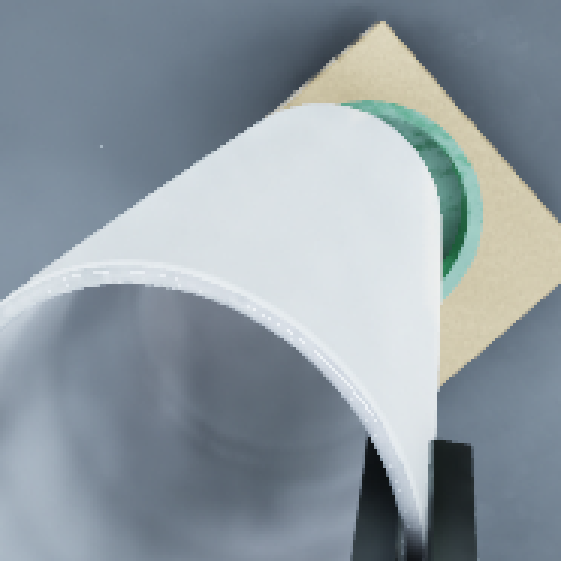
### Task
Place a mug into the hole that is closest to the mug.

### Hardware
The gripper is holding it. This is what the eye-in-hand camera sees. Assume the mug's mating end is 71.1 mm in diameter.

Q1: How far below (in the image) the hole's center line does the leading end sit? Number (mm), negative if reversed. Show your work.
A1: Leading end at (327, 210), hole at (368, 212)
Gap along the axis ≈ 44.5 mm
Pushed straight in, it lands at (325, 185)
Its miss has a component of 27.5 px up in the image
Scale that way ≈ 2.78 px/mm
Offset = 27.5 / 2.78 = 9.9 mm
Answer: -9.9

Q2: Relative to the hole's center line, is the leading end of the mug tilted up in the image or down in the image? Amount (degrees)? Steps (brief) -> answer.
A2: Leading end at (327, 210)
50 mm back along its center line: (286, 286)
If it were straight, that would be at (331, 253)
The difference has a component of 36.3 px down in the image
At about 4.07 px/mm, that's 36.3 / 4.07 = 8.9 mm
Its tail end leans asin(8.9 / 50) = 10° that way, so its leading end points up in the image
Answer: up, 10 degrees

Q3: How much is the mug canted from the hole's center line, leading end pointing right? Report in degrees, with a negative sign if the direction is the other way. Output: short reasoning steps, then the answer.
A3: Leading end at (327, 210)
50 mm back along its center line: (286, 286)
If it were straight, that would be at (331, 253)
The difference has a component of 45.3 px left
At about 4.02 px/mm, that's 45.3 / 4.02 = 11.3 mm
Its tail end leans asin(11.3 / 50) = 13° that way, so its leading end points right
Answer: +13

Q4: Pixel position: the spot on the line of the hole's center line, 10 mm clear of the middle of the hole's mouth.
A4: (370, 218)

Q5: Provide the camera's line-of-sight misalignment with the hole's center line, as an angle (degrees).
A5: 12 degrees
